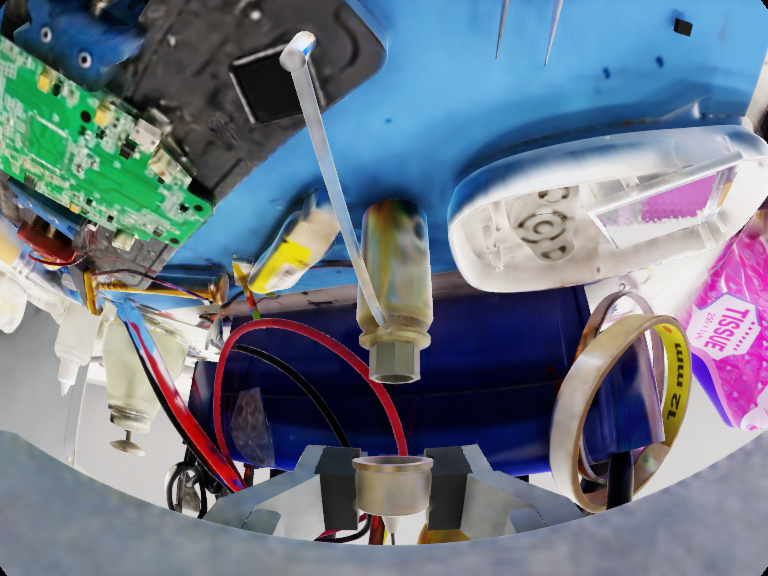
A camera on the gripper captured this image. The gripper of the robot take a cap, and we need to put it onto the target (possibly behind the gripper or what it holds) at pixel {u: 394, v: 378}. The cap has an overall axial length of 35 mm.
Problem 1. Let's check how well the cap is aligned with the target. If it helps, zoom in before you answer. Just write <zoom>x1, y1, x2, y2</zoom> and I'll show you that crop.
<zoom>280, 290, 520, 530</zoom>
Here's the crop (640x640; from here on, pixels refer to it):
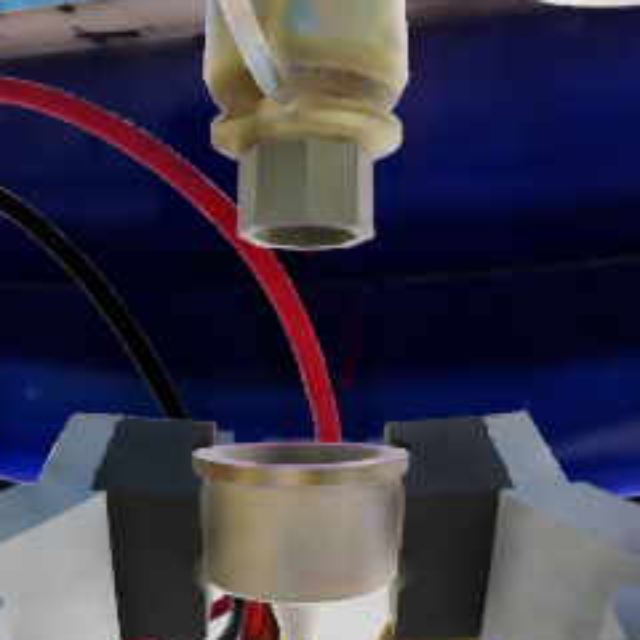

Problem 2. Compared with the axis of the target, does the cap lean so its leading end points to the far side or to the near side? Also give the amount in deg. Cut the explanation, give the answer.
Near side, 5°

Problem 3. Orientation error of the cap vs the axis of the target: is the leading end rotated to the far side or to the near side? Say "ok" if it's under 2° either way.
Near side

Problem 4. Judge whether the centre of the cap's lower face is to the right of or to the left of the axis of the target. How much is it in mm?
0 mm

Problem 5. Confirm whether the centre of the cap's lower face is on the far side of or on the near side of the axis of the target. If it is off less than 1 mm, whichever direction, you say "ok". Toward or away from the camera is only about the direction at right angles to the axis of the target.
Near side

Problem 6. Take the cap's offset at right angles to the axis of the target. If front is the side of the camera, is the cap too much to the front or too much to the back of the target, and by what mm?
Too much to the front, 4 mm.

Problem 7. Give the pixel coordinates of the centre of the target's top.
(305, 237)

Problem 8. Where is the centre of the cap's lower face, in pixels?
(300, 453)

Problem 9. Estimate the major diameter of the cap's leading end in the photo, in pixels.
216 px

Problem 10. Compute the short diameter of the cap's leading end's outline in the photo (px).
26 px

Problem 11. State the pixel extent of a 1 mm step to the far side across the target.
2.0

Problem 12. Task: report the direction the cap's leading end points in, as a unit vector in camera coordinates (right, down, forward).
[0.00, -0.92, 0.39]

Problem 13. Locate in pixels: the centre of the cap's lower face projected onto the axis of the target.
(303, 452)

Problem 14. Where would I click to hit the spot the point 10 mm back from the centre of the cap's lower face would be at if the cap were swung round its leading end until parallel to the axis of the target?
(299, 557)

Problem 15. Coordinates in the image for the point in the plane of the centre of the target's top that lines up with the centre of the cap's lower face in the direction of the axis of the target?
(303, 228)
